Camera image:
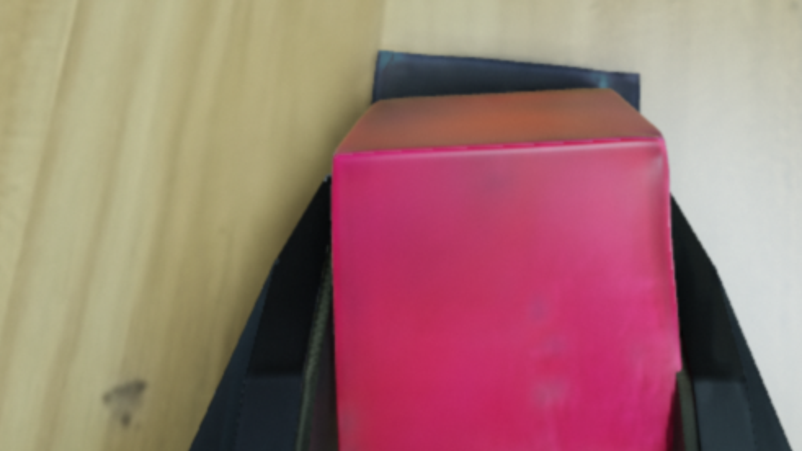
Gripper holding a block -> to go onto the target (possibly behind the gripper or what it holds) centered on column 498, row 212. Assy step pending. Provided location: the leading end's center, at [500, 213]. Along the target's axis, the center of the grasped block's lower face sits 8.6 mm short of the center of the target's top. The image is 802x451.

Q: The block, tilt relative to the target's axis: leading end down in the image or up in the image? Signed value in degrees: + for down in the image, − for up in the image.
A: -14
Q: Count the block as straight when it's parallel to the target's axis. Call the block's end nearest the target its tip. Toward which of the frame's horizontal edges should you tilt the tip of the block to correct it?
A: Toward the bottom edge
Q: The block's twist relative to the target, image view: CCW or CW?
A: CCW
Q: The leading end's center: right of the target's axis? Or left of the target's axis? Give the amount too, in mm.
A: 0 mm
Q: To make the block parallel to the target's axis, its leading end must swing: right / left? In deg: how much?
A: right, 2°
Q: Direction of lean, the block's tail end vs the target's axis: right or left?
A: right
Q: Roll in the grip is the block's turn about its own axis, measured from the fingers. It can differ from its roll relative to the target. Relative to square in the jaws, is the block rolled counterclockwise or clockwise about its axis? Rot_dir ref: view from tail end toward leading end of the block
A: counterclockwise
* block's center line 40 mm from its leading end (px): [512, 315]
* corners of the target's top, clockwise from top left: [374, 49], [642, 65], [638, 396], [337, 378]
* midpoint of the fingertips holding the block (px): [514, 183]
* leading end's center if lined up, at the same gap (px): [498, 214]
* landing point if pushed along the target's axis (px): [501, 212]
